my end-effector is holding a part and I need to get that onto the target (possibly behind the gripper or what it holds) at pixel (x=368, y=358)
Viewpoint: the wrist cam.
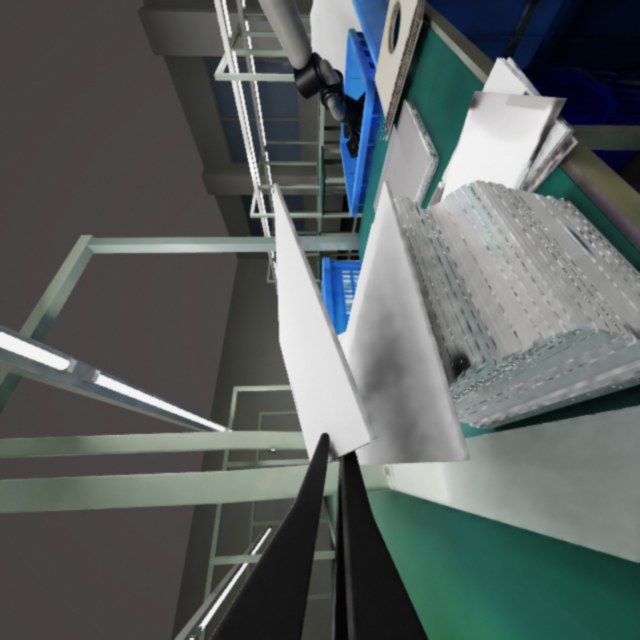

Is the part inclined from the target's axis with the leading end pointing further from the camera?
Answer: Yes

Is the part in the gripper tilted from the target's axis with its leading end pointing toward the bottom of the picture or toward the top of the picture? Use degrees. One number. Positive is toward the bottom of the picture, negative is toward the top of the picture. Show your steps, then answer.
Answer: Leading end at (300, 360)
10 mm back along its center line: (284, 364)
If it were straight, that would be at (283, 361)
The difference has a component of 3.5 px toward the bottom of the picture
At about 1.71 px/mm, that's 3.5 / 1.71 = 2.0 mm
Its rear end leans asin(2.0 / 10) = 12° that way, so its leading end points toward the top of the picture
=> -12

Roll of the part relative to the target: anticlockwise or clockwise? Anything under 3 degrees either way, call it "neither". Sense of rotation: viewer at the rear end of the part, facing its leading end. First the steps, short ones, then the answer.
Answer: Across its leading end, its midline runs from (280, 290) to (330, 462)
Matched to the target, that would run from (280, 289) to (329, 462)
So it's rolled about 2° anticlockwise
=> neither
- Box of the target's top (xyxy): [346, 178, 463, 465]
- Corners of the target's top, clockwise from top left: (383, 178), (463, 463), (358, 465), (346, 334)
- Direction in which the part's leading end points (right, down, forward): [0.95, -0.19, 0.26]
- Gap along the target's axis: 40.5 mm
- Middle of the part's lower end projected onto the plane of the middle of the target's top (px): (367, 359)
